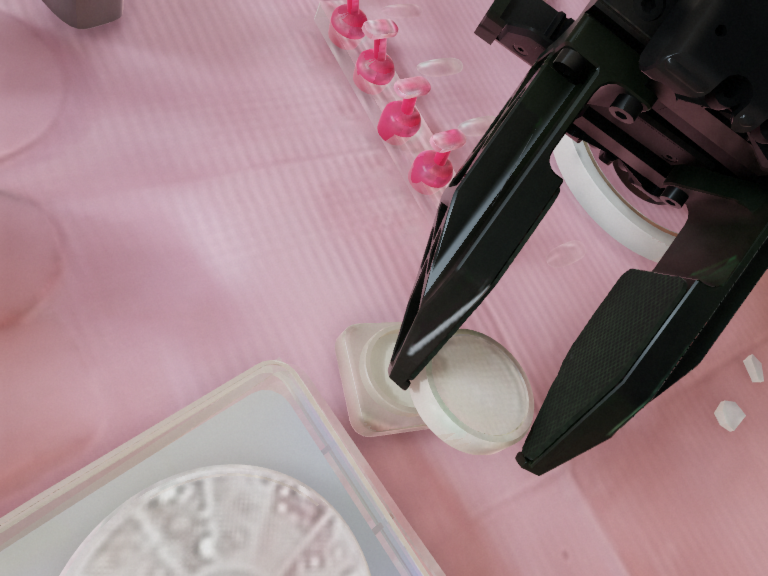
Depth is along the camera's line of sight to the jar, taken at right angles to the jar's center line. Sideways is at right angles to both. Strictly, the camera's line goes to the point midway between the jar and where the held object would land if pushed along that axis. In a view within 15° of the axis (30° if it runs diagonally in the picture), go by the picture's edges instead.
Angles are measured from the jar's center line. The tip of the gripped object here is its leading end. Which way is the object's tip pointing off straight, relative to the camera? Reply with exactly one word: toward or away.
toward
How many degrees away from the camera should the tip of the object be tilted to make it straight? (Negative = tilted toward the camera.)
9.4°
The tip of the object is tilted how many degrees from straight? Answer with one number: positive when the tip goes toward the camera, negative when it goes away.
+9.4°
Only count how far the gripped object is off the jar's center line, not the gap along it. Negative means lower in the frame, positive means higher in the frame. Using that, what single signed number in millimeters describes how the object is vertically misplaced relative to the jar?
-13.0 mm
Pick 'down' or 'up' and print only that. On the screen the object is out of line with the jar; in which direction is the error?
down
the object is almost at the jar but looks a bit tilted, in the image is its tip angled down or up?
its tip is angled down.
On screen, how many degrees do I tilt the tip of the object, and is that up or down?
4.4°, up
